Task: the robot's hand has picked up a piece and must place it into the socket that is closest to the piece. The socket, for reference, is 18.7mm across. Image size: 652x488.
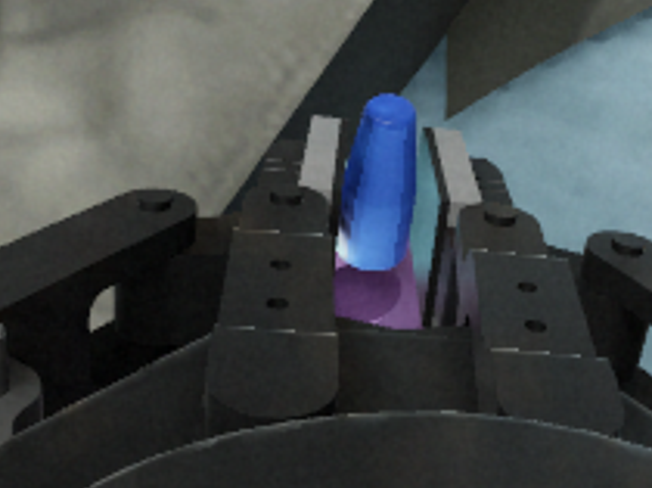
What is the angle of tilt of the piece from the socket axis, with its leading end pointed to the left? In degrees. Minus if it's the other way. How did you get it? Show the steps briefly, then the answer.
Leading end at [370, 244]
30 mm back along its center line: [389, 123]
If it were straight, that would be at [344, 113]
The difference has a component of 41.3 px to the right
At about 5.75 px/mm, that's 41.3 / 5.75 = 7.2 mm
Its rear end leans asin(7.2 / 30) = 14° that way, so its leading end points to the left
Final answer: 14
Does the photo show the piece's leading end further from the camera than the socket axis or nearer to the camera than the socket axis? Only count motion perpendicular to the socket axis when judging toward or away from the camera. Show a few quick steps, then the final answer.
Leading end at [370, 244], socket at [355, 293]
Gap along the axis ≈ 12.7 mm
Pushed straight in, it lands at [380, 292]
Its miss has a component of 4.9 px nearer to the camera
Scale that way ≈ 3.29 px/mm
Offset = 4.9 / 3.29 = 1.5 mm
Final answer: Nearer
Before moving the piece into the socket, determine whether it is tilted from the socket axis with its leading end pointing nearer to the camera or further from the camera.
Further
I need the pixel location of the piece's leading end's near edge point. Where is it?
[375, 272]
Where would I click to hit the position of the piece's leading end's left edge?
[333, 246]
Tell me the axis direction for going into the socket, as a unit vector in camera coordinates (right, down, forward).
[0.16, 0.76, 0.63]
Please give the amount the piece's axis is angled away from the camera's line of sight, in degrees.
45 degrees
